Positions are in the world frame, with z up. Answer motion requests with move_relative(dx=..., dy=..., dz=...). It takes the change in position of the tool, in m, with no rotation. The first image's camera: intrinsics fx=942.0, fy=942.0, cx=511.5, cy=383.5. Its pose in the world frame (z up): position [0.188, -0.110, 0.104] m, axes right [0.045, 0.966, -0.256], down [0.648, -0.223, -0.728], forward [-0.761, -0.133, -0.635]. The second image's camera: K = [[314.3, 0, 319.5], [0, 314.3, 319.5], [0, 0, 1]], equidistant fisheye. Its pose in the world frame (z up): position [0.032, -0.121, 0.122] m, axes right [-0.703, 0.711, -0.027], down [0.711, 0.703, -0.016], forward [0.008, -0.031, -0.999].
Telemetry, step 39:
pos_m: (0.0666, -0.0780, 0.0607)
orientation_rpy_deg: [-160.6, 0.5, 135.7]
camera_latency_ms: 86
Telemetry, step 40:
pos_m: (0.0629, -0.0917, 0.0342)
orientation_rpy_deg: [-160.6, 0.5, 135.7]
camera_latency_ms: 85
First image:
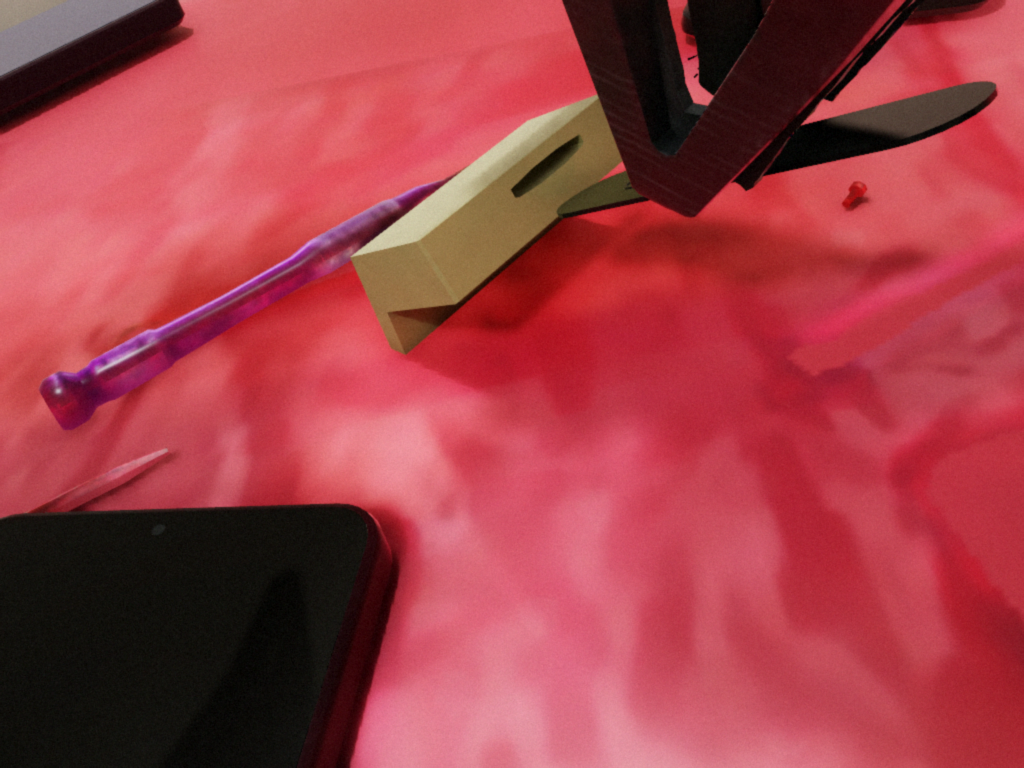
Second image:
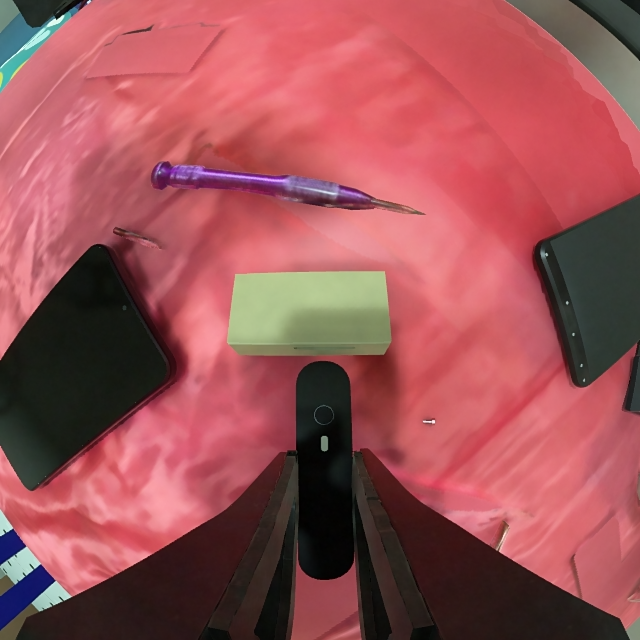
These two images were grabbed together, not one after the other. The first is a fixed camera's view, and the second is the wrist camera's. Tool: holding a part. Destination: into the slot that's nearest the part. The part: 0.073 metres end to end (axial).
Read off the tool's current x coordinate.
0.0629 m

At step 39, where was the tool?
(0.0666, -0.0780, 0.0607)

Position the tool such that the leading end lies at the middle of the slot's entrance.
move_relative(dx=-0.0038, dy=-0.0028, dz=0.0055)
